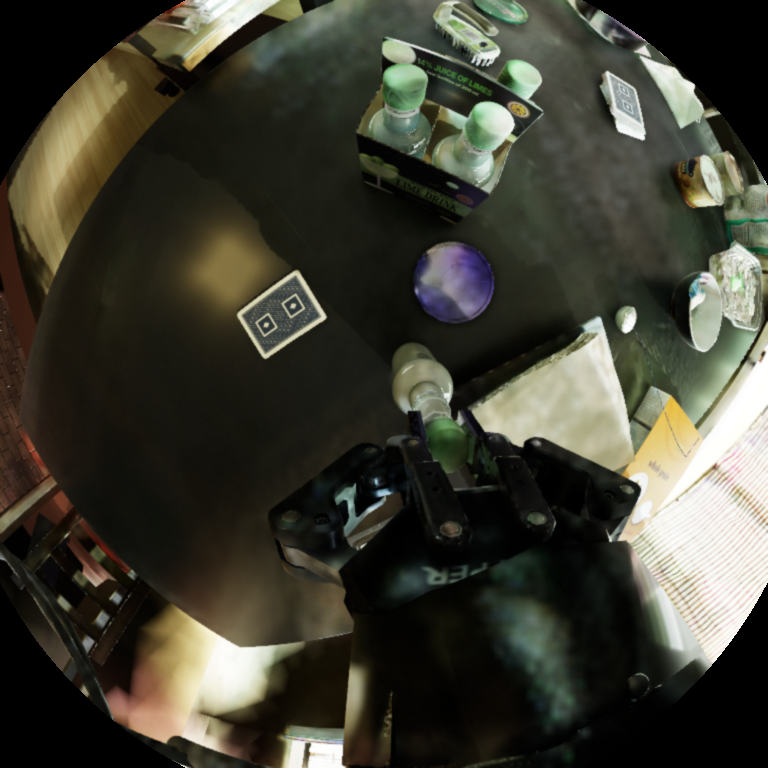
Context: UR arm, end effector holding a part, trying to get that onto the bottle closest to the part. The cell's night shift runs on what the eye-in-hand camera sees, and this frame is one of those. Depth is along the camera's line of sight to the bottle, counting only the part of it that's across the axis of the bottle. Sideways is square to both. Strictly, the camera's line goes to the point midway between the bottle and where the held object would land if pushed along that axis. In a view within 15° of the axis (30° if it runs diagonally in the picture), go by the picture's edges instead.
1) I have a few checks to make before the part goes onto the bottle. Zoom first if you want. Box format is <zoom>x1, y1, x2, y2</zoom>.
<zoom>390, 380, 490, 480</zoom>
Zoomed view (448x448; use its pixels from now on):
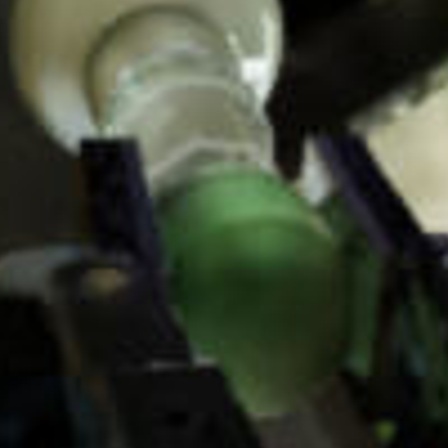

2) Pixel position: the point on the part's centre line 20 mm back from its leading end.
[252, 315]

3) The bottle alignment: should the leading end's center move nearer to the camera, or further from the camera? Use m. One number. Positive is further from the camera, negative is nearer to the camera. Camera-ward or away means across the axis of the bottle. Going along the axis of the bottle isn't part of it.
-0.0047

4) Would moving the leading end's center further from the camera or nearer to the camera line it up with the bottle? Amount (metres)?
nearer, 0.0047 m

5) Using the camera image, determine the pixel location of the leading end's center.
[224, 255]

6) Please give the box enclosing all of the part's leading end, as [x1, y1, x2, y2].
[128, 162, 318, 344]

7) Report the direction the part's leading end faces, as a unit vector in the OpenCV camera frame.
[0.02, -0.17, 0.99]

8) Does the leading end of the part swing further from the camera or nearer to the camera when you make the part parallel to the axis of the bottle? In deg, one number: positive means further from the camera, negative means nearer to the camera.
-8

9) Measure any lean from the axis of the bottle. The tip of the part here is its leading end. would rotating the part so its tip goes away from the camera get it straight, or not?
no

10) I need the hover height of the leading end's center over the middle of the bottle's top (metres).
0.0046 m

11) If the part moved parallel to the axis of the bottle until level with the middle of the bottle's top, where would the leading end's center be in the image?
[218, 239]
